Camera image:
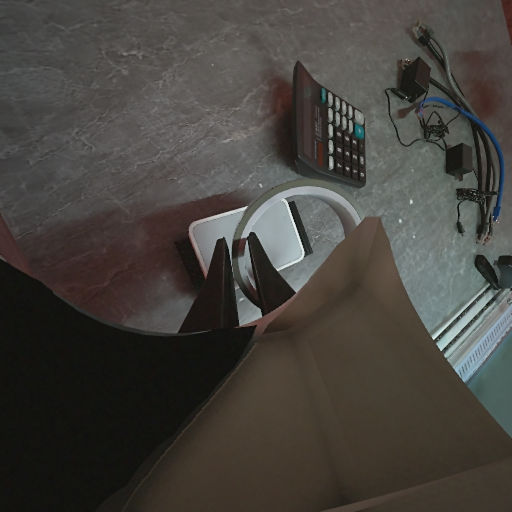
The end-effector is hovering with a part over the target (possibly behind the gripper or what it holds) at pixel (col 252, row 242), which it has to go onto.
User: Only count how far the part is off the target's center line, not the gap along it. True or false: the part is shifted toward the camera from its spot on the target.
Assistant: False
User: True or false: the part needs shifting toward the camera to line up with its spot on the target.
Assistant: True
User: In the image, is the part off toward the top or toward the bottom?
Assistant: Bottom
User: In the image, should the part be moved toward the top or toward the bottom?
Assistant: Top
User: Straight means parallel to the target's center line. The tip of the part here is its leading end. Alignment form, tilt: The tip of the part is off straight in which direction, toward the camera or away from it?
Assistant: The tip is off straight by 16° away from the camera.
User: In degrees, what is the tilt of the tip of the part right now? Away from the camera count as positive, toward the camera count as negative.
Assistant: +16°
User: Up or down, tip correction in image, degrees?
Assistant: Down 15°
